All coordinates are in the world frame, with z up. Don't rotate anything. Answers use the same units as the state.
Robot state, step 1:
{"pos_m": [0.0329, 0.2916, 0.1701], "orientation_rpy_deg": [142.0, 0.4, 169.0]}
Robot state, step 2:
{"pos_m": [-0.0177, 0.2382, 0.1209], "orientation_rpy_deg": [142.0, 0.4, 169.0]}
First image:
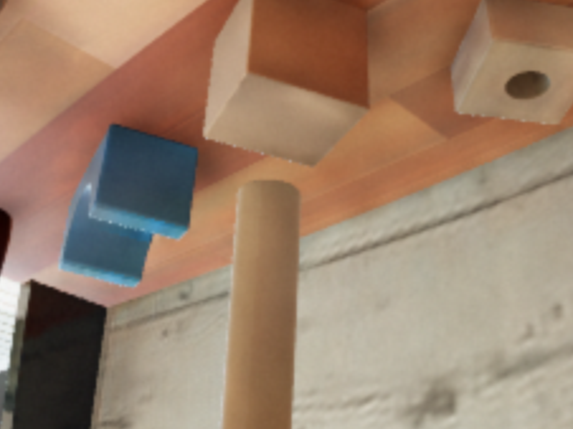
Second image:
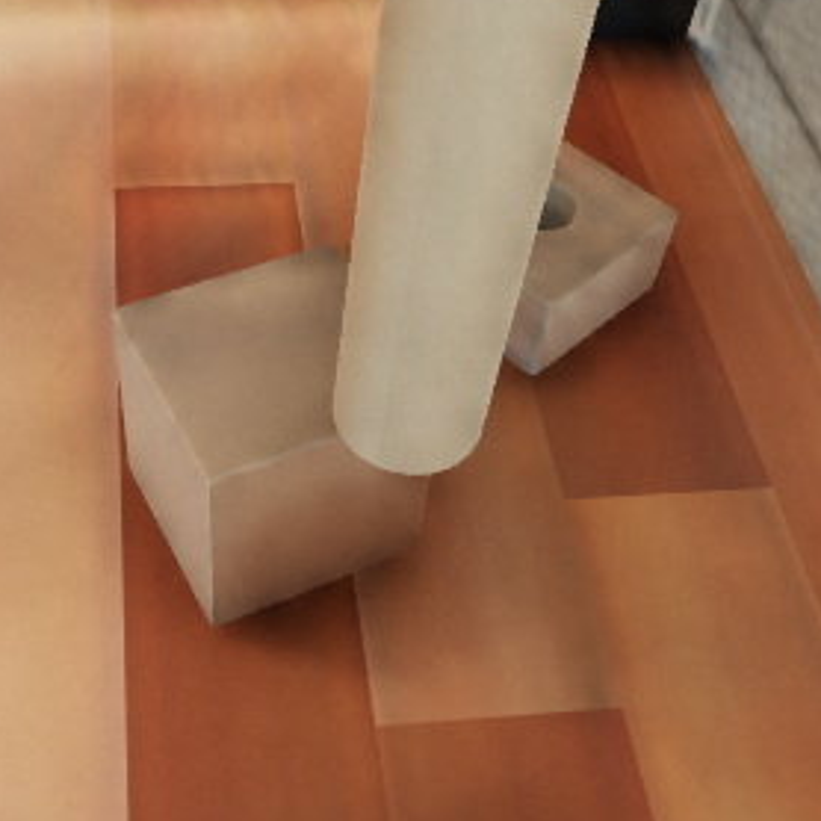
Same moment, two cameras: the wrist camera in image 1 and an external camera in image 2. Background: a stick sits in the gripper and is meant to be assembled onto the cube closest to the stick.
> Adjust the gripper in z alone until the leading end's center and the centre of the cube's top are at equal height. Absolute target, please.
[-0.0177, 0.2382, 0.1142]
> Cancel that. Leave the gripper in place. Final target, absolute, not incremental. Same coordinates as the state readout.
[-0.0177, 0.2382, 0.1209]
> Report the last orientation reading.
[142.0, 0.4, 169.0]
